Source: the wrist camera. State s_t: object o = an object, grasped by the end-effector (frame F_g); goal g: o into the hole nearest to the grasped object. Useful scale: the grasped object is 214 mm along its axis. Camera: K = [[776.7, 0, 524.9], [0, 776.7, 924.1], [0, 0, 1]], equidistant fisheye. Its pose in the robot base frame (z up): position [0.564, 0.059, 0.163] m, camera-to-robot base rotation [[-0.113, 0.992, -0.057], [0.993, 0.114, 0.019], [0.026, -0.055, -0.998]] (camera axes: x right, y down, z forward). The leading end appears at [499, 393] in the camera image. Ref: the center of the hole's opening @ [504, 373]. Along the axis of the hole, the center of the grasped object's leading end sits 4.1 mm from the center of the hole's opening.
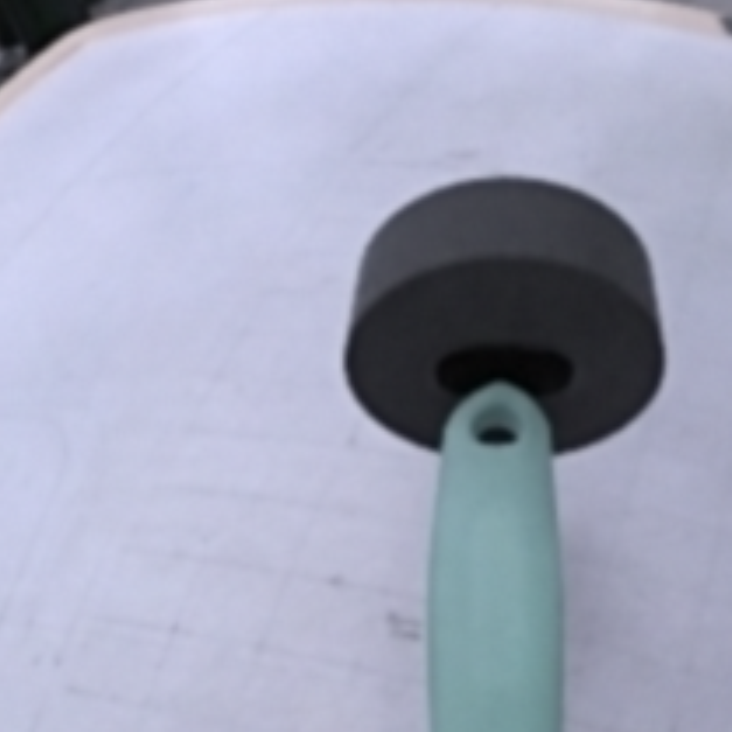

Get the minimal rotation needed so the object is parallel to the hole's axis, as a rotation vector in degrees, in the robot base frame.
[1, -7, 0]
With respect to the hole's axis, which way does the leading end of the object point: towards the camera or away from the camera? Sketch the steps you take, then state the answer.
Leading end at [499, 393]
30 mm back along its center line: [499, 574]
If it were straight, that would be at [498, 562]
The difference has a component of 12.9 px away from the camera
At about 3.66 px/mm, that's 12.9 / 3.66 = 3.5 mm
Its tail end leans asin(3.5 / 30) = 7° that way, so its leading end points towards the camera
=> towards
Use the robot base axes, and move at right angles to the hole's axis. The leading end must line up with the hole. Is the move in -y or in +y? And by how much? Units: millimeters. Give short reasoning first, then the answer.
Move right ≈ 0.7 mm, along [-0.12, 0.99, 0.00]
Move away from the camera ≈ -0.3 mm, along [0.00, 0.00, -1.00]
y: 0.7 × 0.99 + -0.3 × 0.0 = 0.7 mm
=> +y, 0.7 mm
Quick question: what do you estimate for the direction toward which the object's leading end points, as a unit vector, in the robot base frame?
[-0.99, -0.13, 0.12]
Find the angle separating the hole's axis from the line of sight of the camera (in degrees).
46°
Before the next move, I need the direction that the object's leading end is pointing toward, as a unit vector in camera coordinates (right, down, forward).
[-0.01, -1.00, -0.06]
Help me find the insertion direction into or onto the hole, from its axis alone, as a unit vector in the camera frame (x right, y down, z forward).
[-0.01, -1.00, 0.05]
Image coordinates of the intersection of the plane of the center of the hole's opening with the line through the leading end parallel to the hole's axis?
[499, 374]
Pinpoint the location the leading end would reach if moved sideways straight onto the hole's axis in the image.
[504, 392]
